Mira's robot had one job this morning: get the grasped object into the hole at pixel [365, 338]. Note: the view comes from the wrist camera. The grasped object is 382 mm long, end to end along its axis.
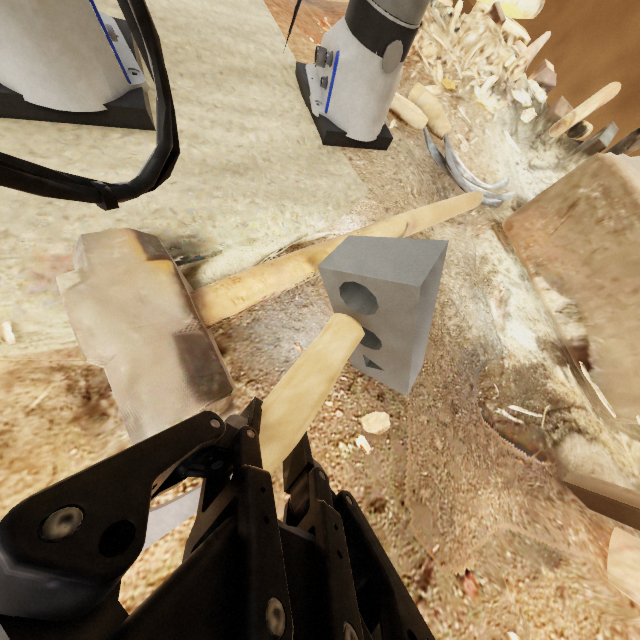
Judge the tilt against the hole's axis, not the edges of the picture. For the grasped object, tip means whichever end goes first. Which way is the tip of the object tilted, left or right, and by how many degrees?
Left, 1.9 degrees
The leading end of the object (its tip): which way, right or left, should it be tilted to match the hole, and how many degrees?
Right, 1.9°
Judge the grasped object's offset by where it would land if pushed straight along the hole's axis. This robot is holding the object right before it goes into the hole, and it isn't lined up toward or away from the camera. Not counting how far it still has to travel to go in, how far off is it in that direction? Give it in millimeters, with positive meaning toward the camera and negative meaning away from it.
+23.3 mm
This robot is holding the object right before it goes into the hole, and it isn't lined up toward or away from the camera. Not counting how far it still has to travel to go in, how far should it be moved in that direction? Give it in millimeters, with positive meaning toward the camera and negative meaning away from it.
-23.3 mm
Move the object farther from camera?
Yes
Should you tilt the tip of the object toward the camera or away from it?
away
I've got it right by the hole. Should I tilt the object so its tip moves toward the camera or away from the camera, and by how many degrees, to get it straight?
Tip away from the camera, 4.4°
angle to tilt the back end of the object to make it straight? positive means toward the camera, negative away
+4.4°
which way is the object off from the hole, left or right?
left
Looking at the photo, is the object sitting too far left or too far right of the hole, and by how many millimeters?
Too far left, 19.5 mm
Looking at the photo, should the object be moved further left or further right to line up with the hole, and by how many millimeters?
Further right, 19.5 mm
